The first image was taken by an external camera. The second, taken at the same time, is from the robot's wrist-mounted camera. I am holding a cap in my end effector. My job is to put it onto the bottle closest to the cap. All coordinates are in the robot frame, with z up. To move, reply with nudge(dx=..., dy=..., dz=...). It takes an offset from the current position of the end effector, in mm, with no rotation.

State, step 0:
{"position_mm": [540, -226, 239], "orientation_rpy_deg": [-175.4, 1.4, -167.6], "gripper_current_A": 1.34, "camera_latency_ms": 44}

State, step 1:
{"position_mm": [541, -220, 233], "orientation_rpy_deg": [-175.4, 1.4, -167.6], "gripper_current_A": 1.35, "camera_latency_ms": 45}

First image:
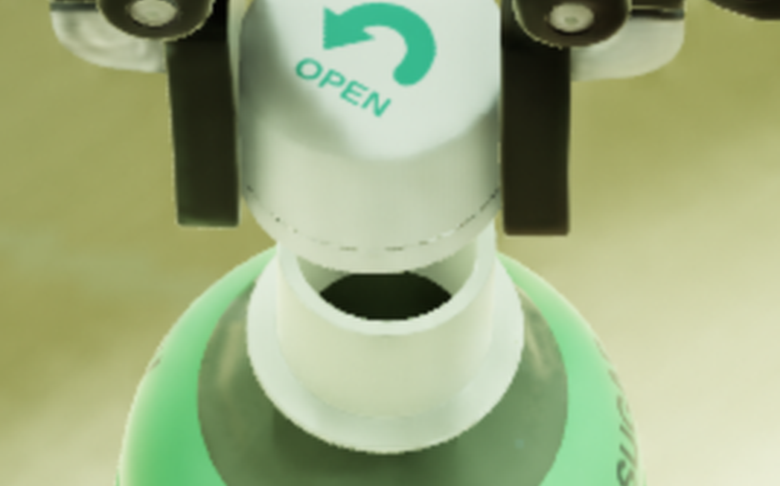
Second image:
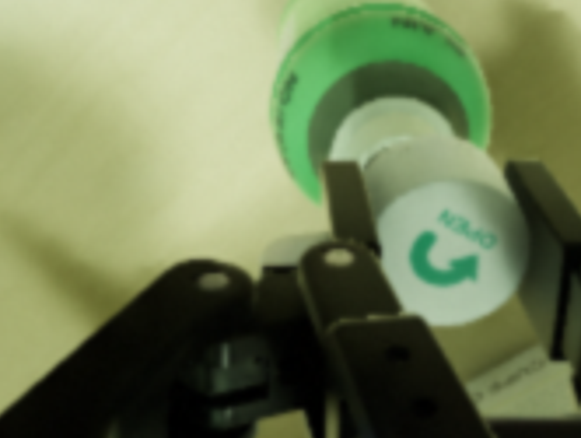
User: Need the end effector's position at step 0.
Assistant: [540, -226, 239]
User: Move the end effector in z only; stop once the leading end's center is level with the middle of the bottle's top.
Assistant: nudge(dx=0, dy=0, dz=-28)
